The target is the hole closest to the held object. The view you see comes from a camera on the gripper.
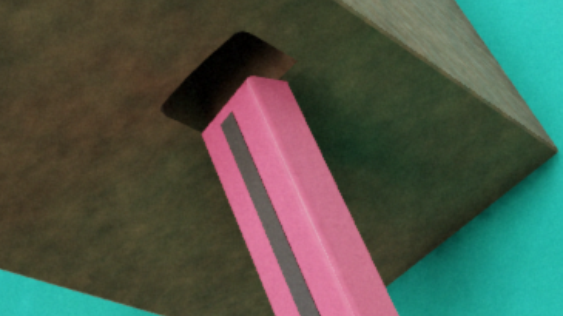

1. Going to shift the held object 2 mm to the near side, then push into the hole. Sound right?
Not yet. Swing the held object's tail end 8° to the near side, pivoting on its leading end. Turn it 14° clockwise, as seen from its tail end. Then make that move, and slide it straight in.
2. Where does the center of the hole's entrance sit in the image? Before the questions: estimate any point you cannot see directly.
(226, 85)
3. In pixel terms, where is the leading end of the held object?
(241, 107)
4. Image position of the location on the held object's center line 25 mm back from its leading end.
(324, 294)
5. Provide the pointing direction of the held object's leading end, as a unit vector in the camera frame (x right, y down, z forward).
[-0.34, -0.77, 0.54]
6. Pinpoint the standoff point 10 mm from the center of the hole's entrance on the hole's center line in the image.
(252, 147)
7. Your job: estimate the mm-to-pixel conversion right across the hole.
8.7
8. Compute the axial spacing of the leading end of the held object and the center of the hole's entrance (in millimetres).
3 mm
